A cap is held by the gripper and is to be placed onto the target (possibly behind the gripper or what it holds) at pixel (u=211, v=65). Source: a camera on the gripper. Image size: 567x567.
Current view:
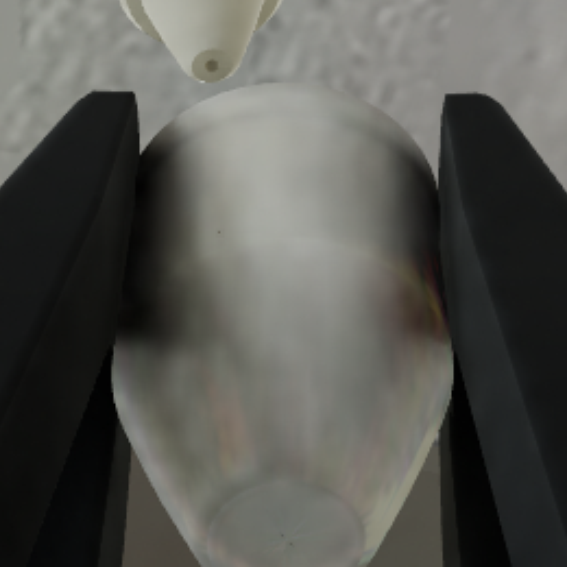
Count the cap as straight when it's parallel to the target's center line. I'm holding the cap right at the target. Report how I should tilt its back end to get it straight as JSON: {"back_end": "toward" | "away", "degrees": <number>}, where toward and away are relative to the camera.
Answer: {"back_end": "away", "degrees": 4}
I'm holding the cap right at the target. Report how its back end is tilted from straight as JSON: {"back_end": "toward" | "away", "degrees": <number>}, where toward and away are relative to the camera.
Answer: {"back_end": "toward", "degrees": 4}
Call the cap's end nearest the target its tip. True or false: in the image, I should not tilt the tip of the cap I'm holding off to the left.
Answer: False
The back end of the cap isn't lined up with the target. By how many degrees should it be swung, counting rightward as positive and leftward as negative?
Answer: +3°
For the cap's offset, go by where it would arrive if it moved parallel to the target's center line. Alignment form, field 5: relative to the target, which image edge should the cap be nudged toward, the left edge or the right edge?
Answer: Left edge
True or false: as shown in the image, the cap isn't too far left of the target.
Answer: True
